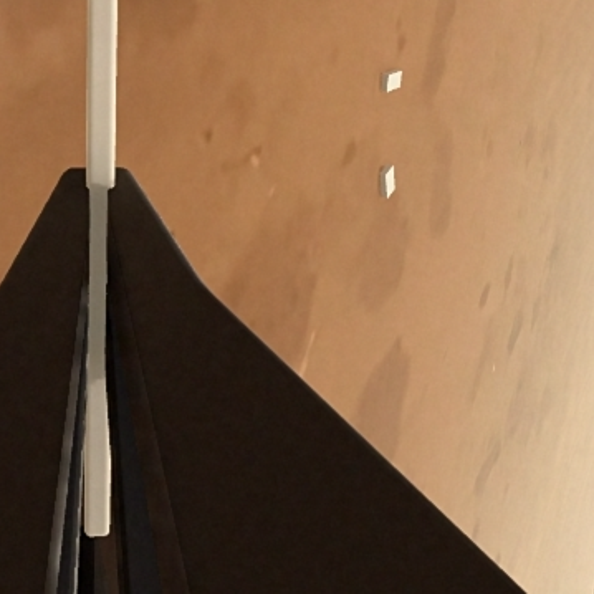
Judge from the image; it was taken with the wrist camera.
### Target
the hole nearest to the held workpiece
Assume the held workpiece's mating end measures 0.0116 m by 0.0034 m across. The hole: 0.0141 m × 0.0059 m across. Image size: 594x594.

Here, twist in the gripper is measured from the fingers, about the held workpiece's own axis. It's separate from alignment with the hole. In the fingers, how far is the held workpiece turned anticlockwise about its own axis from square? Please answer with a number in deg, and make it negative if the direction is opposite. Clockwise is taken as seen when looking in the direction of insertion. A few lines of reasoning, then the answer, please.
Across its leading end, its midline runs from [84, 502] to [108, 502]
Square in the fingers, that would run from [84, 502] to [108, 502]
So it's rolled about 0°
Answer: 0

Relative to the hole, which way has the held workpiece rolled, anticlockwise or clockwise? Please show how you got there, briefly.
Across its leading end, its midline runs from [84, 502] to [108, 502]
Matched to the hole, that would run from [84, 504] to [107, 500]
So it's rolled about 10° clockwise
Answer: clockwise

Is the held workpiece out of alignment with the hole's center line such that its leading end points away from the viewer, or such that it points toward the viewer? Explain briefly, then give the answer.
If it were straight, the held workpiece would be seen about 46° from end-on
It's seen about 44° from end-on
Its tail end leans 46 - 44 = 2° toward the viewer, so its leading end points away from the viewer
Answer: away

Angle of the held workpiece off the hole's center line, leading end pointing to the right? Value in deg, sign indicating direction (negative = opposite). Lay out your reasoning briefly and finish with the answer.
Leading end at [96, 502]
50 mm back along its center line: [99, 180]
If it were straight, that would be at [103, 172]
The difference has a component of 3.3 px to the left
At about 7.67 px/mm, that's 3.3 / 7.67 = 0.4 mm
Its tail end leans asin(0.4 / 50) = 0° that way
Answer: 0

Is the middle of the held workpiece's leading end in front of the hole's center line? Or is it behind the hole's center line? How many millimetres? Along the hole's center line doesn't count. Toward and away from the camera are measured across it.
2.9 mm in front

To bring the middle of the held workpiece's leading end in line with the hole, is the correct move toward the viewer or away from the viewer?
away
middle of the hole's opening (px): [84, 566]
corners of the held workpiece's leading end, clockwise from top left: [84, 468], [107, 468], [109, 539], [84, 539]
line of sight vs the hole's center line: 43°
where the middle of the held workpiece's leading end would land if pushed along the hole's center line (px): [94, 584]
